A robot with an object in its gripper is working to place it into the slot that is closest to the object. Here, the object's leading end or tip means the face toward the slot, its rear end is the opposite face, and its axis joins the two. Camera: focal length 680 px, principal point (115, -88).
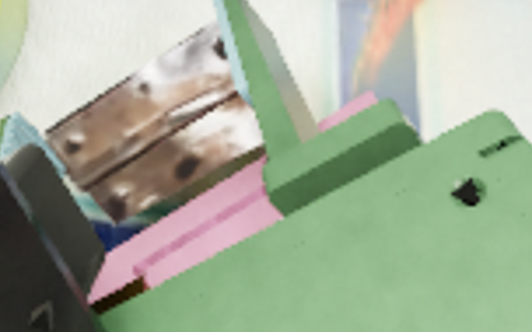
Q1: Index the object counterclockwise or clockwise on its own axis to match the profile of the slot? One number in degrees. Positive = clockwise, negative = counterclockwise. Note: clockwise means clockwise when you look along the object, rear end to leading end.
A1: -4
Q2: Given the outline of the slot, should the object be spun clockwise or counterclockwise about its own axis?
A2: counterclockwise
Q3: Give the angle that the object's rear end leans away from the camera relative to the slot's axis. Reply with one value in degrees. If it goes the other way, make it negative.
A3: 1
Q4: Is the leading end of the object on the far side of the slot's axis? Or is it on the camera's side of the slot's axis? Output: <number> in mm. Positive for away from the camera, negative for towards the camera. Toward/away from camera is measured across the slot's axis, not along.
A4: 8
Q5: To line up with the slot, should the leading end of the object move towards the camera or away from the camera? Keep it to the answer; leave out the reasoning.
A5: towards
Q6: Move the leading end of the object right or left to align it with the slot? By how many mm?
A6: 0 mm
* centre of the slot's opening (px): (236, 207)
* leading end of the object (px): (208, 173)
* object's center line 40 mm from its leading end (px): (133, 70)
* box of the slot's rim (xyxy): [134, 143, 345, 271]
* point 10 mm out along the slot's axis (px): (216, 182)
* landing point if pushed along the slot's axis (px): (226, 196)
